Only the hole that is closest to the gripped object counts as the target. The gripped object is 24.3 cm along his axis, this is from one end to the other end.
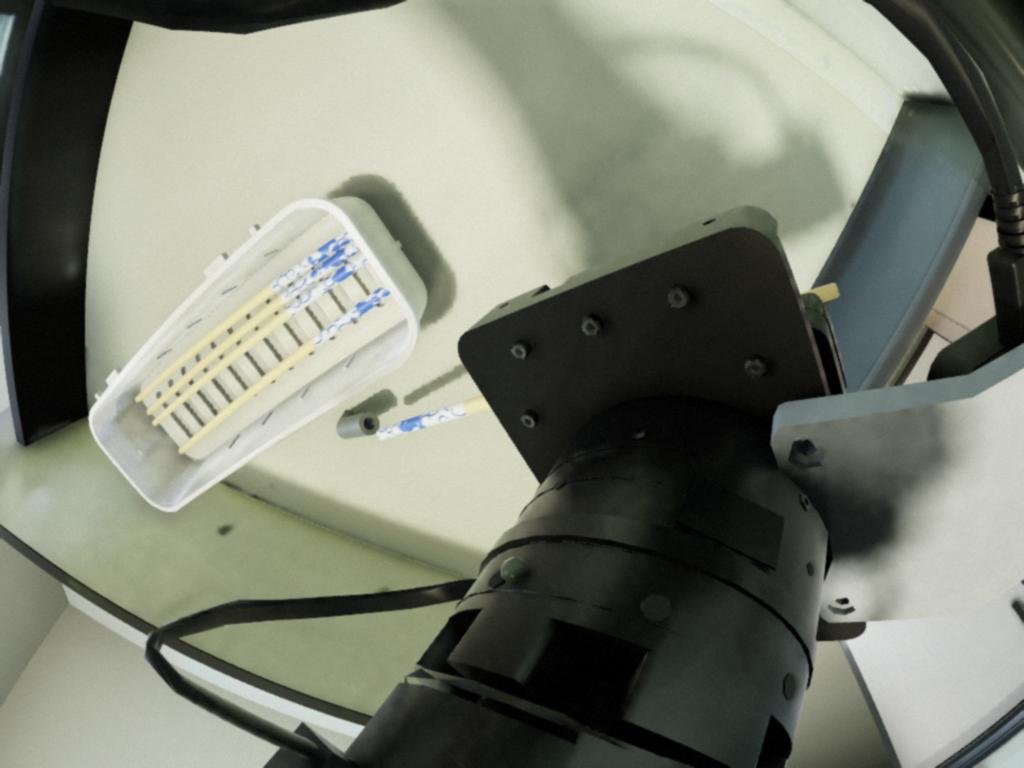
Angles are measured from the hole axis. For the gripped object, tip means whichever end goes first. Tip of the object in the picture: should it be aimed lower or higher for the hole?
higher

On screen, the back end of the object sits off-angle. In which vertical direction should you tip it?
Down

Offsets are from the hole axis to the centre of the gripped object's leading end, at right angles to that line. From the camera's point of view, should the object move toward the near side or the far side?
Toward the near side.

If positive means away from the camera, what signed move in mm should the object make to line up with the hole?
-3 mm

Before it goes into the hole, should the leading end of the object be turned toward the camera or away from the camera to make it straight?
away

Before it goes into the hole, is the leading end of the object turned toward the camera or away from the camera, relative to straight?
toward

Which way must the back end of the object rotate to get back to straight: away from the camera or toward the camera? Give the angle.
Toward the camera, 7°

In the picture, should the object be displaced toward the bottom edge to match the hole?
No

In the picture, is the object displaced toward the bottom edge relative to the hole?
Yes

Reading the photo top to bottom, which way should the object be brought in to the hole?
Toward the top
